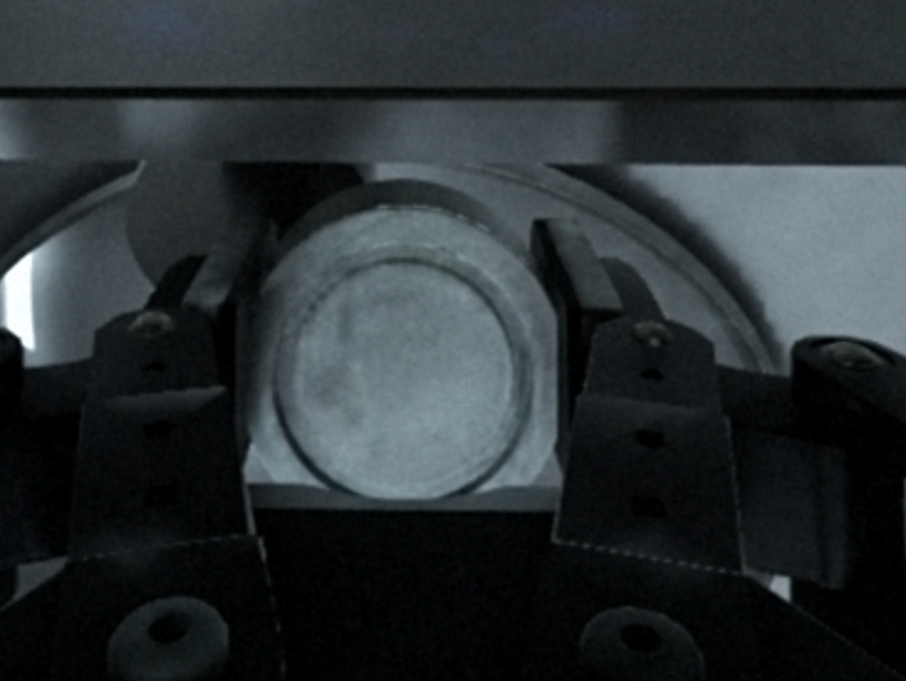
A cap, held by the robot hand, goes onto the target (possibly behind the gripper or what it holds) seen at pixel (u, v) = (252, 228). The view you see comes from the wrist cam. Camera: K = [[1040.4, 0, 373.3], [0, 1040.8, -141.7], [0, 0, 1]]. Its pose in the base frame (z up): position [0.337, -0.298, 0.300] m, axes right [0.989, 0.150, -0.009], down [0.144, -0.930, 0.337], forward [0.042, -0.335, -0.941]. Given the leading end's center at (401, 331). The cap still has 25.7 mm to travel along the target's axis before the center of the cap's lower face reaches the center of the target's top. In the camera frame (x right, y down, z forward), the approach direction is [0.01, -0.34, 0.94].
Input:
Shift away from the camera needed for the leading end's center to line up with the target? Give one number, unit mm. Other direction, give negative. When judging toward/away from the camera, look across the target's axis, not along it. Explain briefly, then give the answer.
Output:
Leading end at (401, 331), target at (252, 228)
Gap along the axis ≈ 25.7 mm
Pushed straight on, it lands at (399, 206)
Its miss has a component of 32.9 px towards the camera
Scale that way ≈ 5.24 px/mm
Offset = 32.9 / 5.24 = 6.3 mm
Final answer: 6.3
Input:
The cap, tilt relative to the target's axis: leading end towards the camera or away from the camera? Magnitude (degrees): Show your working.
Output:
If it were straight, the cap would be seen about 44° from end-on
It's seen about 22° from end-on
Its rear end leans 44 - 22 = 22° towards the camera, so its leading end points away from the camera
Final answer: Away, 22°
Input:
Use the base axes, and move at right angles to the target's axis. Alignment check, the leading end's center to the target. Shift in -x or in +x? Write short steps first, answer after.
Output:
Move right ≈ -22.8 mm, along [1.00, 0.07, 0.00]
Move away from the camera ≈ 6.3 mm, along [0.07, -1.00, 0.00]
x: -22.8 × 1.0 + 6.3 × 0.07 = -22.4 mm
Final answer: -x
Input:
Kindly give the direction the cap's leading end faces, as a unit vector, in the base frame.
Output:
[0.06, -0.37, -0.93]
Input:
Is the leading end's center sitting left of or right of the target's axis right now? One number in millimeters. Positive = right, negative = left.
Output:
22.8
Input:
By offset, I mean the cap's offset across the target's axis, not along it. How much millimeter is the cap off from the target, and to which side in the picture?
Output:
22.8 mm to the right
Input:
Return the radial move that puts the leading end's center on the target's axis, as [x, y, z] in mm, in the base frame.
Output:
[-22.3, -7.8, 0.0]
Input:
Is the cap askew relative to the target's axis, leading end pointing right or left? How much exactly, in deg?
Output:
Right, 2°
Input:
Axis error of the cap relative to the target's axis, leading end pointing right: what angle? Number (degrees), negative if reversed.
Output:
2
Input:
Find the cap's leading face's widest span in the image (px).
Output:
307 px
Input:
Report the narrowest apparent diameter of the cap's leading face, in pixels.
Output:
299 px
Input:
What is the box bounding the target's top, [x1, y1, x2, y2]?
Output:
[124, 119, 379, 328]
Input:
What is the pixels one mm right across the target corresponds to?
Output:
6.3
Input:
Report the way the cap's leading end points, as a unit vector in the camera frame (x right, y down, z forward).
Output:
[0.01, 0.04, 1.00]
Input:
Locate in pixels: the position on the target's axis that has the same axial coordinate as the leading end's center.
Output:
(229, 356)
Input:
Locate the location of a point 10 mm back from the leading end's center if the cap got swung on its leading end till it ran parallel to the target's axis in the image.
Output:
(403, 392)
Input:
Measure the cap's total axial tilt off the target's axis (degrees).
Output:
22°
